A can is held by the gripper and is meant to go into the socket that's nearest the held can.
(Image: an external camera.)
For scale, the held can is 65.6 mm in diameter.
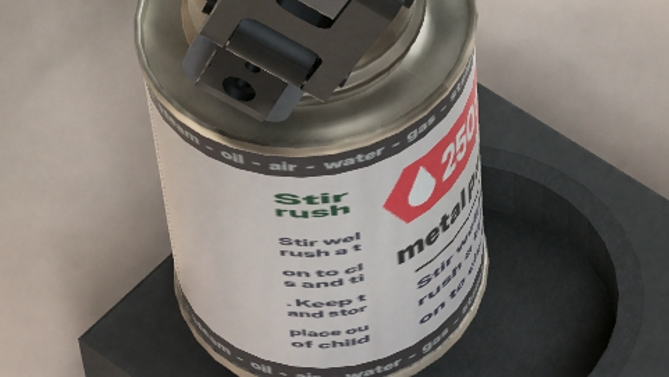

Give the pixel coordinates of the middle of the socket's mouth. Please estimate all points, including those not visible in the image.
(448, 295)

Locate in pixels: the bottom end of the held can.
(331, 268)

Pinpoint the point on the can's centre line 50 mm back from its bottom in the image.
(315, 115)

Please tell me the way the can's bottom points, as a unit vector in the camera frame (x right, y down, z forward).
[0.05, 0.64, 0.77]

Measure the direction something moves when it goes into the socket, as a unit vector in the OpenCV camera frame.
[0.04, 0.63, 0.77]

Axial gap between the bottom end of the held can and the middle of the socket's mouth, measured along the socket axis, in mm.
10.9 mm

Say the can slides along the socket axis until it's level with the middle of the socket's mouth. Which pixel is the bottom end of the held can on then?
(334, 299)
